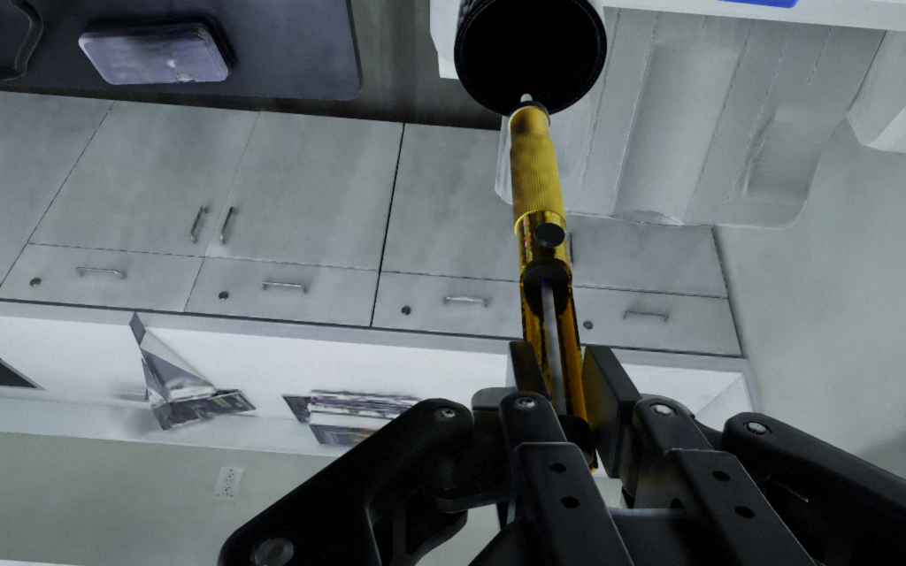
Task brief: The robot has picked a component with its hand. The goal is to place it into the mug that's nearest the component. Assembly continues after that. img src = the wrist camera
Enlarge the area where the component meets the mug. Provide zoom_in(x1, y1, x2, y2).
zoom_in(390, 0, 660, 270)
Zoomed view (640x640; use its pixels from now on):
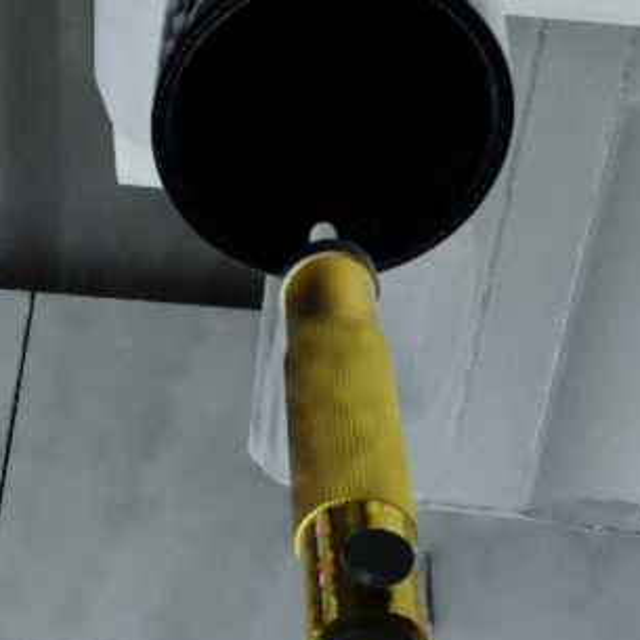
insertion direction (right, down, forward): [0.08, -0.83, 0.55]
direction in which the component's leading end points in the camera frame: [0.03, -0.75, 0.66]
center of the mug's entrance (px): (328, 141)
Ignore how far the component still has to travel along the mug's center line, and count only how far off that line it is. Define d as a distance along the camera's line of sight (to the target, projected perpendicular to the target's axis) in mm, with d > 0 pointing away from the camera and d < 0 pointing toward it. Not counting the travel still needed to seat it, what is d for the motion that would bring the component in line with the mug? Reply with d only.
14
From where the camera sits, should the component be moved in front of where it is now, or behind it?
behind
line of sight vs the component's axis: 30 deg
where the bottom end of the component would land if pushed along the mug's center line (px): (323, 87)
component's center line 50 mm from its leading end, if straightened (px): (322, 402)
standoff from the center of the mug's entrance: 53 mm
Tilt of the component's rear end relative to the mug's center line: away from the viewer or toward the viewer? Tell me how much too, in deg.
toward, 8 deg
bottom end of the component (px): (322, 233)
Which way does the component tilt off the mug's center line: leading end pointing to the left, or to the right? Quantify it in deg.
left, 3 deg
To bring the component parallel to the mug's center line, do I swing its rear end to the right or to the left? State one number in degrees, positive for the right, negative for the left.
-3
